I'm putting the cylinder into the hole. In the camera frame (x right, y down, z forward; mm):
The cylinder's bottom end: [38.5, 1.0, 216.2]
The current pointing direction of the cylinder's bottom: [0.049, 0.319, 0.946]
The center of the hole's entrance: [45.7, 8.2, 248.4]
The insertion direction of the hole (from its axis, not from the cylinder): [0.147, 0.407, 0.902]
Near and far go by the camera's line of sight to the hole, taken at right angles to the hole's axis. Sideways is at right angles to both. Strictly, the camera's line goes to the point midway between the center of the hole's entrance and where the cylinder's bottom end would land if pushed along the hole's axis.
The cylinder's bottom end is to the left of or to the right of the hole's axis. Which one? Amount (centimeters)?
0.17 cm left
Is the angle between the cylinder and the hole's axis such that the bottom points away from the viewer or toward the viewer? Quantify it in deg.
5° away
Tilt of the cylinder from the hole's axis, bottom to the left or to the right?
Left
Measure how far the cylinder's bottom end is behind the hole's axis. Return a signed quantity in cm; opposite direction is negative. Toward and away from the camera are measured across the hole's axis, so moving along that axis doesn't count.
-0.70
